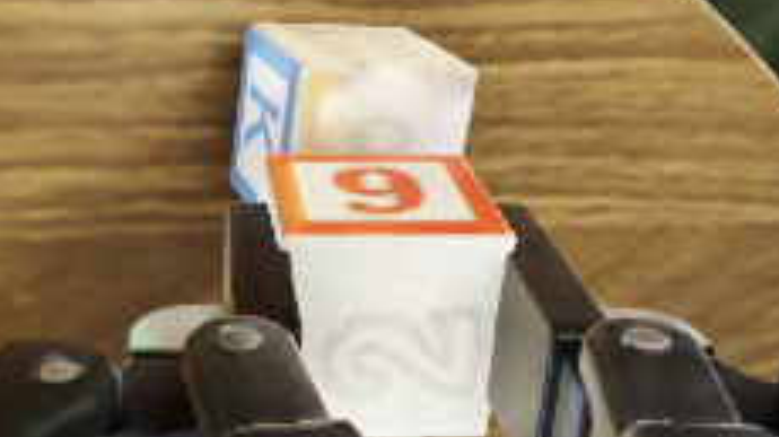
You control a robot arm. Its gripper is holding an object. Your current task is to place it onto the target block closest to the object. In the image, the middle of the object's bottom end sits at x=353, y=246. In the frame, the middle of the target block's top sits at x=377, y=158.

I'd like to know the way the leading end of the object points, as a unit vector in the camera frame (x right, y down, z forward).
[-0.03, -0.43, 0.90]
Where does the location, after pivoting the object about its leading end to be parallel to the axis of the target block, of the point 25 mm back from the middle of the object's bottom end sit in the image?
x=416, y=322
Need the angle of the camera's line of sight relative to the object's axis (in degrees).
26 deg
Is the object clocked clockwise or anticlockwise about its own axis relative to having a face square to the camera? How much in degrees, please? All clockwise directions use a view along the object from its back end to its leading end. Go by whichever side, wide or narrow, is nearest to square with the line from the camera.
clockwise, 22 deg
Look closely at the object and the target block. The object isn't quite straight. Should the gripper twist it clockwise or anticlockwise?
clockwise
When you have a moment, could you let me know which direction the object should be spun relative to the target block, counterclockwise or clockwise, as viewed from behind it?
Clockwise
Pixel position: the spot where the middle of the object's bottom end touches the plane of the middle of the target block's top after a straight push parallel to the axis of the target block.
x=338, y=229
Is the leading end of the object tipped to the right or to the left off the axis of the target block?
right
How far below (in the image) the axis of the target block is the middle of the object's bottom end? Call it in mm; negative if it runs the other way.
11
